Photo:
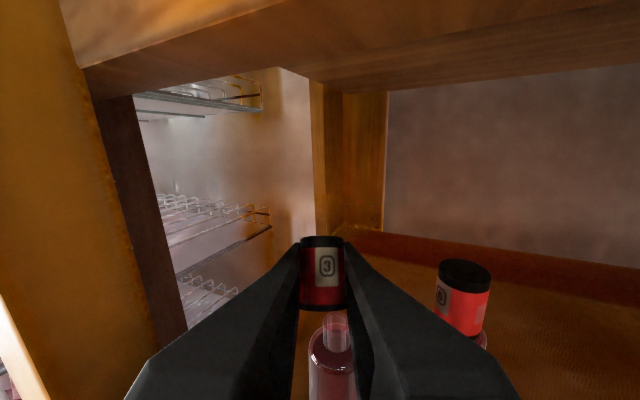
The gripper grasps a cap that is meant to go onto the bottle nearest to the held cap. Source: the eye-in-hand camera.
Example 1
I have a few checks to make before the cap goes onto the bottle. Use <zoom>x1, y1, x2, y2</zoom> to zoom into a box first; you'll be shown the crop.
<zoom>240, 220, 390, 370</zoom>
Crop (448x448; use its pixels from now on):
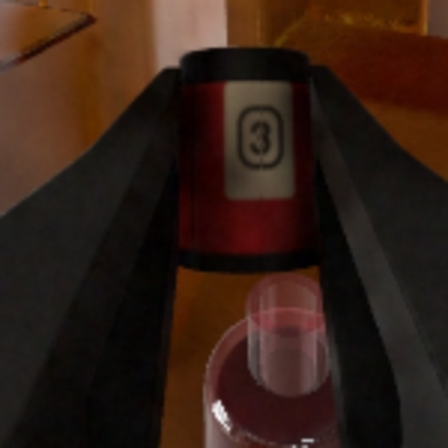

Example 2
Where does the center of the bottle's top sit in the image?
[288, 302]

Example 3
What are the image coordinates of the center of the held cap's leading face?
[247, 262]

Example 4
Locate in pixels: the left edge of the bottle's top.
[246, 303]

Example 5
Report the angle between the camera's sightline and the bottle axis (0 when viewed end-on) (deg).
47°

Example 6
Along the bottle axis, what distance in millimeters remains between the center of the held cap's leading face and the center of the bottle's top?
8.1 mm

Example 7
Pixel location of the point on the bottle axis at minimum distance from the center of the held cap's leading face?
[287, 259]

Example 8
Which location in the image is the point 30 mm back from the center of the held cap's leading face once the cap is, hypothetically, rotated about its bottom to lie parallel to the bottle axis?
[242, 86]

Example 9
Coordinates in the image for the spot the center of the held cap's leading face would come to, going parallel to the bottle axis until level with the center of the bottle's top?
[249, 305]

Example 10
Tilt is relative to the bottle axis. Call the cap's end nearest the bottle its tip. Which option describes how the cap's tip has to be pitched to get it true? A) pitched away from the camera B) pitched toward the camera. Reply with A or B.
A

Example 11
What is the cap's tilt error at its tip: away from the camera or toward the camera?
The tip is off by 33° toward the camera.
